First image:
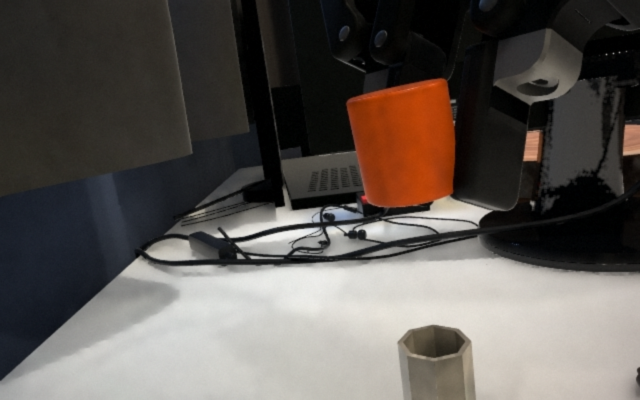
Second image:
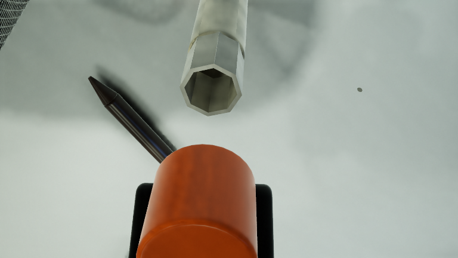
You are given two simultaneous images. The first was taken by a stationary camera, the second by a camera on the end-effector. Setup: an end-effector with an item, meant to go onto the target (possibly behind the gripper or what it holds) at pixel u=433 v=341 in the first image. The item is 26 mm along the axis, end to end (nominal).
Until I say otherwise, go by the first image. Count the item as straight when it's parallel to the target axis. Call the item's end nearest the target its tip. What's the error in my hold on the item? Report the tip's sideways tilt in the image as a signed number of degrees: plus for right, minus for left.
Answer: 5°
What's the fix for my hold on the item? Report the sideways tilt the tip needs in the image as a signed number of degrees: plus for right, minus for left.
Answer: -5°
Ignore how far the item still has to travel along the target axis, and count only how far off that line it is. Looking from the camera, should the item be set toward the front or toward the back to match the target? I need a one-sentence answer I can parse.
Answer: It should be set toward the front.
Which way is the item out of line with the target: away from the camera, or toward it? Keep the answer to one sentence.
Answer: It is out of line away from the camera.
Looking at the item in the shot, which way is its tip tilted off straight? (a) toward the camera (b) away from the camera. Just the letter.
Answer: b
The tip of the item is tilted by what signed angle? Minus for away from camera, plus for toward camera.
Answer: -2°
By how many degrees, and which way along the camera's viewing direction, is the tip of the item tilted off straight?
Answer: 2° away from the camera
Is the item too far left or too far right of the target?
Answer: left
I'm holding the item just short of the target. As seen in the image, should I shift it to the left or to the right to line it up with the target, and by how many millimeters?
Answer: To the right, 1 mm
